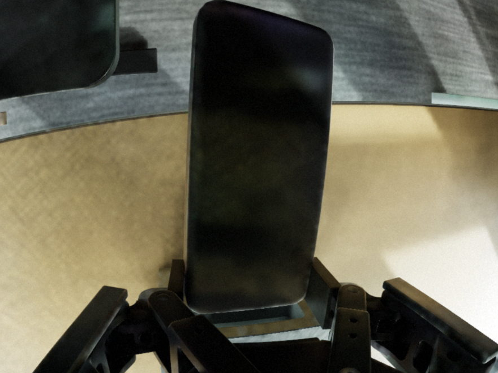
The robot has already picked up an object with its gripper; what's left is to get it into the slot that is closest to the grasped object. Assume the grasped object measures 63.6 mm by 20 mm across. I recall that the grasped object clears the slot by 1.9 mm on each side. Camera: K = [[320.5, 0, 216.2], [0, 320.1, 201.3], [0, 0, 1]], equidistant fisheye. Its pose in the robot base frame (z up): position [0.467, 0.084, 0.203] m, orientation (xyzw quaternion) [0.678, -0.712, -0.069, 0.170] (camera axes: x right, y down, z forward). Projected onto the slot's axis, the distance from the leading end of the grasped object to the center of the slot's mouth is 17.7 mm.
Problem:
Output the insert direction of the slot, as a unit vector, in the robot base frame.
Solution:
[-1.00, 0.04, 0.00]

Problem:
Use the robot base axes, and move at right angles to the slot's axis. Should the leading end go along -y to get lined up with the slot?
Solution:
Yes

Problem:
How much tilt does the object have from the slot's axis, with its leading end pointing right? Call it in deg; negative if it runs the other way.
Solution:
-1

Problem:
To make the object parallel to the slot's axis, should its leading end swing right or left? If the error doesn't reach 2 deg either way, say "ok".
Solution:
ok

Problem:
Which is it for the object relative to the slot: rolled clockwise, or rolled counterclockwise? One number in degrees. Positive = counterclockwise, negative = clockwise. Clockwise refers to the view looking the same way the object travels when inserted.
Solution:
1

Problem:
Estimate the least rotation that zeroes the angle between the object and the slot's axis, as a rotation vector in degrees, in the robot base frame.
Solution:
[0, 0, 1]

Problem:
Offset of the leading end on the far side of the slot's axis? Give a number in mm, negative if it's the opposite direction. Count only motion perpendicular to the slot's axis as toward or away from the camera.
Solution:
-13.0
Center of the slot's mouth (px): [246, 311]
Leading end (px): [244, 301]
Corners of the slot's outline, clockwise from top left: [188, 304], [292, 294], [306, 317], [191, 329]
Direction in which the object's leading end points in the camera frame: [-0.04, 0.94, 0.33]
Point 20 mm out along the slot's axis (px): [248, 284]
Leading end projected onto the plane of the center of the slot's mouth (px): [242, 325]
